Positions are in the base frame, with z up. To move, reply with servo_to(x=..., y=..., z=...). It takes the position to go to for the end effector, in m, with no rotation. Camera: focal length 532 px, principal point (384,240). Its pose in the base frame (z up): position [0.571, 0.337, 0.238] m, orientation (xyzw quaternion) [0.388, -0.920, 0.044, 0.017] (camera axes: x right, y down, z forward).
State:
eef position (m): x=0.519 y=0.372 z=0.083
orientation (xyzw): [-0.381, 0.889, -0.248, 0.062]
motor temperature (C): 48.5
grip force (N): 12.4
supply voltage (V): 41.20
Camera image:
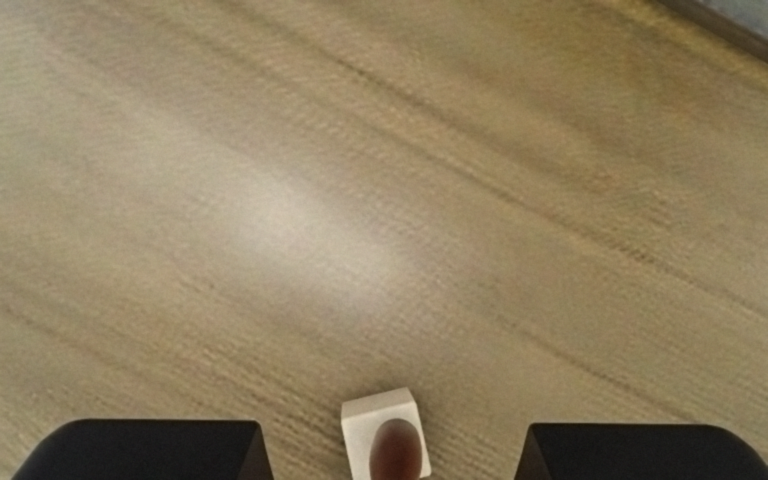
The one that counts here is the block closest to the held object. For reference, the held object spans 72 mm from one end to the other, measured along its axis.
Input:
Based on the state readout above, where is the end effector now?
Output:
x=0.519 y=0.372 z=0.083
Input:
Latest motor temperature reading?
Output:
48.5 C
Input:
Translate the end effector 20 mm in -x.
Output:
servo_to(x=0.499, y=0.372, z=0.083)
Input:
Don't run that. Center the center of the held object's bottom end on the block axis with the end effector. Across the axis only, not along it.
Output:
servo_to(x=0.519, y=0.377, z=0.083)
